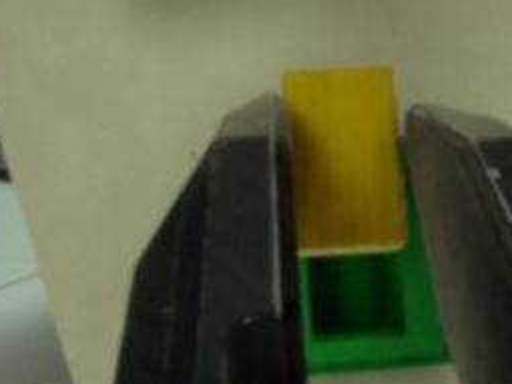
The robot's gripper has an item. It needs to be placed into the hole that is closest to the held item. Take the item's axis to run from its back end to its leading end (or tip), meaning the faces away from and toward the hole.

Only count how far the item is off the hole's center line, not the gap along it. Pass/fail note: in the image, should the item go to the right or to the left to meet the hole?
To the right
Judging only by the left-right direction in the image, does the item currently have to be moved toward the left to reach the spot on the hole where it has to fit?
No
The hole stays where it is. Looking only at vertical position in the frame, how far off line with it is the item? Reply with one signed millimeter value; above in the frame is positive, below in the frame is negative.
+14 mm
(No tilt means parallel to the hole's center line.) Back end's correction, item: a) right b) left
a
